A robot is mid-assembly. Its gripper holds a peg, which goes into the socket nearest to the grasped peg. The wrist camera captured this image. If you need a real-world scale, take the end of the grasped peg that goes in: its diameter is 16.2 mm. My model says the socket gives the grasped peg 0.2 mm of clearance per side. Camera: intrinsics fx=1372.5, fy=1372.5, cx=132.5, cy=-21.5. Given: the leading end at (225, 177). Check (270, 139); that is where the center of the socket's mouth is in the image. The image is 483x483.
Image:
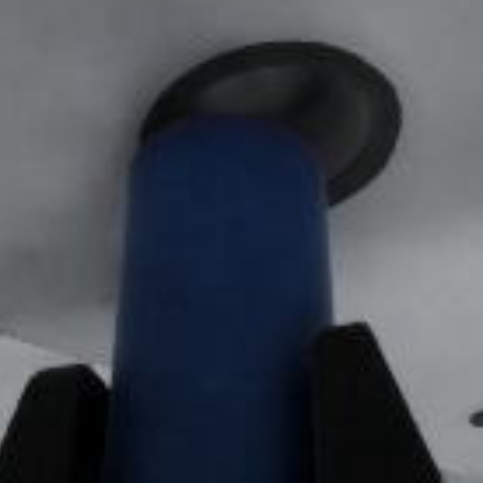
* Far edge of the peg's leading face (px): (239, 240)
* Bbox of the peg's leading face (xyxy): [127, 108, 324, 240]
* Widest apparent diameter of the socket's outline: 203 px
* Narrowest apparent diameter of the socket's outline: 137 px
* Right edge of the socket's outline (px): (372, 120)
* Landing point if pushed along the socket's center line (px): (222, 158)
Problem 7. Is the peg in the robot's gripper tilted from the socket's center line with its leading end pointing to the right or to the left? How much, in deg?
7 degrees right
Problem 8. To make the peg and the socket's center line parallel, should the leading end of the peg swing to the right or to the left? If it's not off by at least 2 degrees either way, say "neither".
Left
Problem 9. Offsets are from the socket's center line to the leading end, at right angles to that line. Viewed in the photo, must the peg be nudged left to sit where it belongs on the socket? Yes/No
No
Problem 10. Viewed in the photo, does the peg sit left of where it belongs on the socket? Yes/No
Yes
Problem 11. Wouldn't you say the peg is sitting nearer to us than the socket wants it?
No
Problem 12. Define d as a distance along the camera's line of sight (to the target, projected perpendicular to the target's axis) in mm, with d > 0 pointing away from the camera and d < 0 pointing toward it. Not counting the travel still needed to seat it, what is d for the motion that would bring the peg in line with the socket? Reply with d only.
-1.1
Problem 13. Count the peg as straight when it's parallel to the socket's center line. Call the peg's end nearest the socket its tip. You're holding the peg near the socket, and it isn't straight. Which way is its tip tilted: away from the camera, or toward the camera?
away
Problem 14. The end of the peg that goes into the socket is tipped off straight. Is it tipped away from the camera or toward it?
away
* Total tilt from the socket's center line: 7 degrees
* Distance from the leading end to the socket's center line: 4.4 mm
